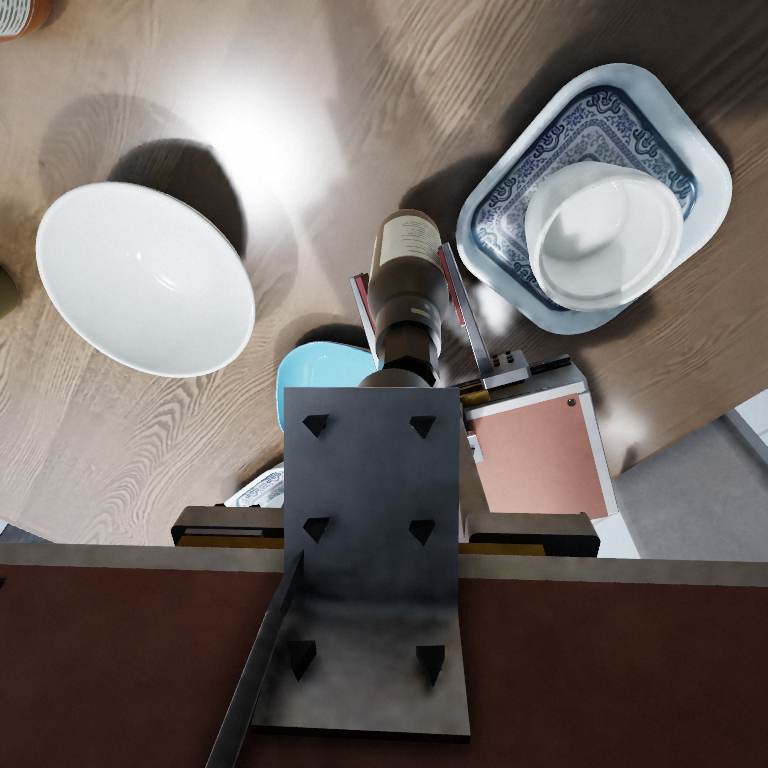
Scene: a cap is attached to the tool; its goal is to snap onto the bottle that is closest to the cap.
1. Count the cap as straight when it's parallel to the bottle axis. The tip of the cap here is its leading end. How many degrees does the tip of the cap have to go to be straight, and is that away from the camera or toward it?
8°, toward the camera
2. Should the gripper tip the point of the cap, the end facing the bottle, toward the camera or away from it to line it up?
Toward the camera
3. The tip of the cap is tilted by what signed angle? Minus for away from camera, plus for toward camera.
-8°
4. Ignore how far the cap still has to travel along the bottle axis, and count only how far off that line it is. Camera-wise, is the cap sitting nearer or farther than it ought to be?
nearer
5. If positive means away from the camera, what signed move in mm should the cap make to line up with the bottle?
+2.6 mm
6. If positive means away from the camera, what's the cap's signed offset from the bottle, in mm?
-2.6 mm
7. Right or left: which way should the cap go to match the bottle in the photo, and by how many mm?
Right, 5.5 mm
